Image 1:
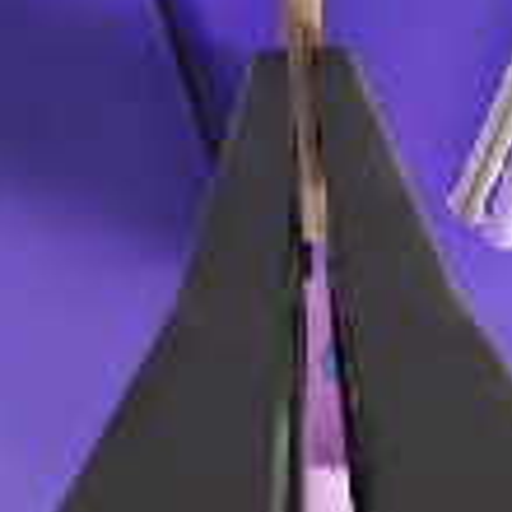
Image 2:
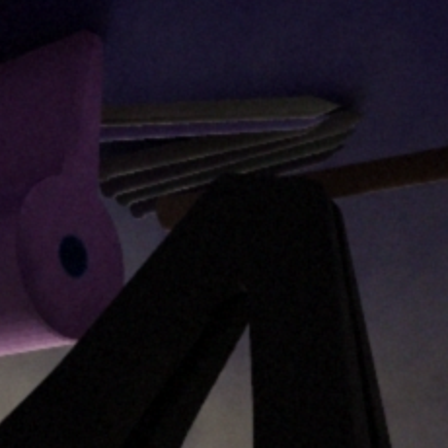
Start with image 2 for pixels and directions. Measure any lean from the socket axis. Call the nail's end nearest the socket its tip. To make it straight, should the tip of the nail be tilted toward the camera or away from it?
The tip should be tilted 7.8° away from the camera.
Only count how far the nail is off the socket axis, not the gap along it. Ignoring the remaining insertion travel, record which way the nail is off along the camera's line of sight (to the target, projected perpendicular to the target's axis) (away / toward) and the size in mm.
Away, 1 mm
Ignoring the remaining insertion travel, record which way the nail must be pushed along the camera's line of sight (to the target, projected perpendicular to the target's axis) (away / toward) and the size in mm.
Toward, 1 mm
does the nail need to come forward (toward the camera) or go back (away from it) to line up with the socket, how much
forward, 1 mm
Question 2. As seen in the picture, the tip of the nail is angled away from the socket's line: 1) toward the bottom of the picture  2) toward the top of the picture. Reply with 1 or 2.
2
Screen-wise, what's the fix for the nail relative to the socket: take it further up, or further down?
Take it further down on the screen.
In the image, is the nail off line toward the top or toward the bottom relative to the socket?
Toward the top
